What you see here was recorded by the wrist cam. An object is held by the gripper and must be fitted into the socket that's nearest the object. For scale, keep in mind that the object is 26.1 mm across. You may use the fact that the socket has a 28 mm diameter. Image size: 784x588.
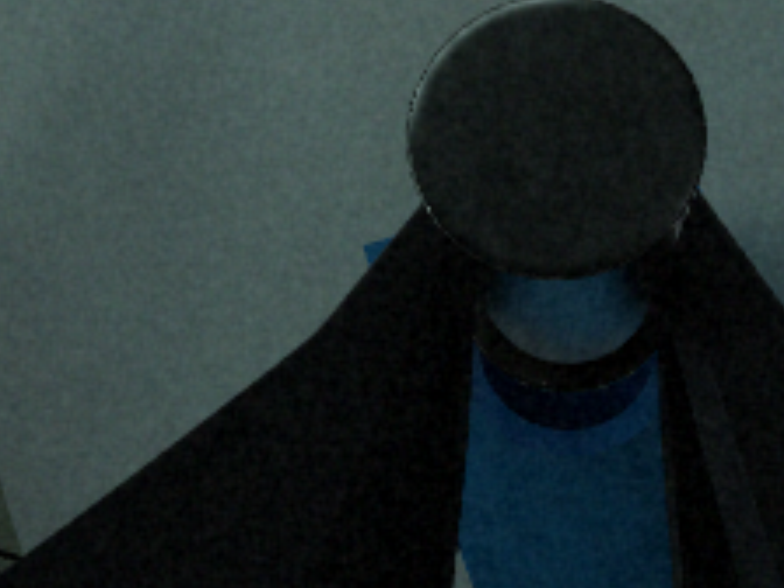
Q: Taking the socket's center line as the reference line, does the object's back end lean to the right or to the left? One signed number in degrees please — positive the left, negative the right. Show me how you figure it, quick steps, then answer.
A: Leading end at (568,284)
50 mm back along its center line: (560,184)
If it were straight, that would be at (572,266)
The difference has a component of 12.3 px to the left
At about 13.28 px/mm, that's 12.3 / 13.28 = 0.9 mm
Its back end leans asin(0.9 / 50) = 1° that way, so its leading end points to the right
Final answer: 1
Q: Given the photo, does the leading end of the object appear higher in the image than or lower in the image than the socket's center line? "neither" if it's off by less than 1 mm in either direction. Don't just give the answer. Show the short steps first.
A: Leading end at (568,284), socket at (569,350)
Gap along the axis ≈ 13.7 mm
Pushed straight in, it lands at (568,287)
Its miss has a component of 63.6 px toward the top of the picture
Scale that way ≈ 7.61 px/mm
Offset = 63.6 / 7.61 = 8.4 mm
Final answer: higher
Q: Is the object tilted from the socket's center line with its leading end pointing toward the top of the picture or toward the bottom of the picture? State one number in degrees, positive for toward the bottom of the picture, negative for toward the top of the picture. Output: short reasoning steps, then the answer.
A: Leading end at (568,284)
50 mm back along its center line: (560,184)
If it were straight, that would be at (572,266)
The difference has a component of 83.0 px toward the top of the picture
At about 13.06 px/mm, that's 83.0 / 13.06 = 6.4 mm
Its back end leans asin(6.4 / 50) = 7° that way, so its leading end points toward the bottom of the picture
Final answer: 7
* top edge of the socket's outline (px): (569,244)
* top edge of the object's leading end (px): (568,178)
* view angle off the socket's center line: 2°
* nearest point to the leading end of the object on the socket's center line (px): (570,354)
